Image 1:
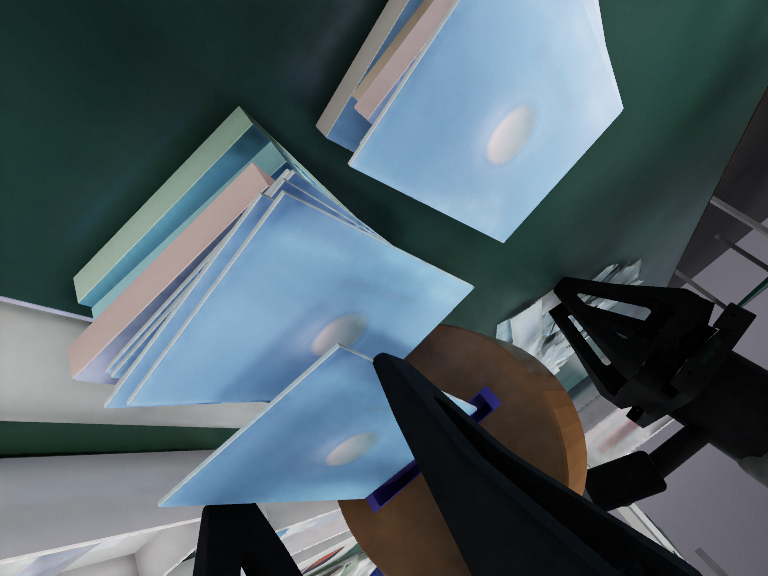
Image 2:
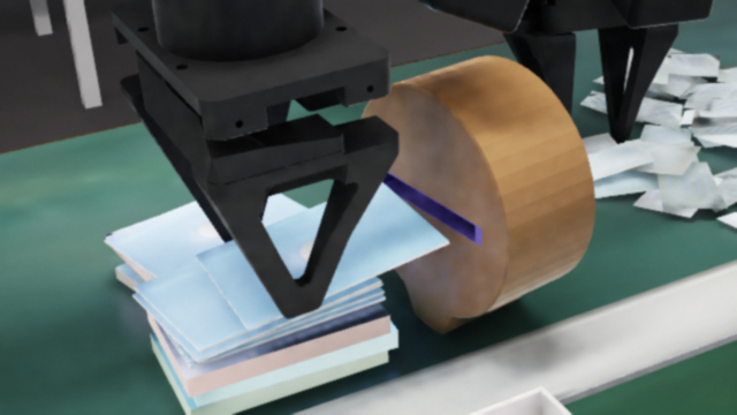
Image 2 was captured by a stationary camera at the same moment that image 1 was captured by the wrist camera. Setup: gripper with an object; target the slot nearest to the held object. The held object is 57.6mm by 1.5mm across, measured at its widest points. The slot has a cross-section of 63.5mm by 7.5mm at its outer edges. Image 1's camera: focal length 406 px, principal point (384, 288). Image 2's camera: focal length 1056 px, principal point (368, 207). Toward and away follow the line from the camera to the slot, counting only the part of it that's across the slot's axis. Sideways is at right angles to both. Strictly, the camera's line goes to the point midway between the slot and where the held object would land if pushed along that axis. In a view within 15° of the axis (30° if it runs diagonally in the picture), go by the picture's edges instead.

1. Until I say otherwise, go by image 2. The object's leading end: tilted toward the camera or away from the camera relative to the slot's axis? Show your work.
If it were straight, the object would be seen about 59° from end-on
It's seen about 69° from end-on
Its rear end leans 69 - 59 = 10° away from the camera, so its leading end points toward the camera
So: toward

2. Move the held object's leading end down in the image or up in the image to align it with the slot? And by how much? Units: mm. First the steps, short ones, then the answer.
Leading end at (413, 210), slot at (425, 203)
Gap along the axis ≈ 6.7 mm
Pushed straight in, it lands at (426, 205)
Its miss has a component of 1.8 px down in the image
Scale that way ≈ 2.42 px/mm
Offset = 1.8 / 2.42 = 0.7 mm
So: 0.7 mm up

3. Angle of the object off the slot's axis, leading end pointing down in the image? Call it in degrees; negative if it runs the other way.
-1

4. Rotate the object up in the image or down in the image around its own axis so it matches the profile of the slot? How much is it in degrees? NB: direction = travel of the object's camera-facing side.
1° up
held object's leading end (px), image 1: (418, 453)
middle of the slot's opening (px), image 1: (427, 452)
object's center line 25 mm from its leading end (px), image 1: (385, 449)
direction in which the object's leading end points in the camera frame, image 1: [0.51, 0.38, 0.77]
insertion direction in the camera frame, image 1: [0.54, 0.20, 0.82]
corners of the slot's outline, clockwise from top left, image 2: (380, 168), (475, 225), (475, 242), (380, 183)
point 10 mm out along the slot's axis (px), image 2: (406, 211)
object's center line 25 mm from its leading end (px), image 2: (359, 232)
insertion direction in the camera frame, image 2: [0.82, -0.31, 0.49]
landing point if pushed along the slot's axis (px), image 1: (426, 451)

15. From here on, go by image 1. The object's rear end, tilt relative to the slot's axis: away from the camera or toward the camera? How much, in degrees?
5° toward

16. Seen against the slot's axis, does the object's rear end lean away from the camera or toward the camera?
toward
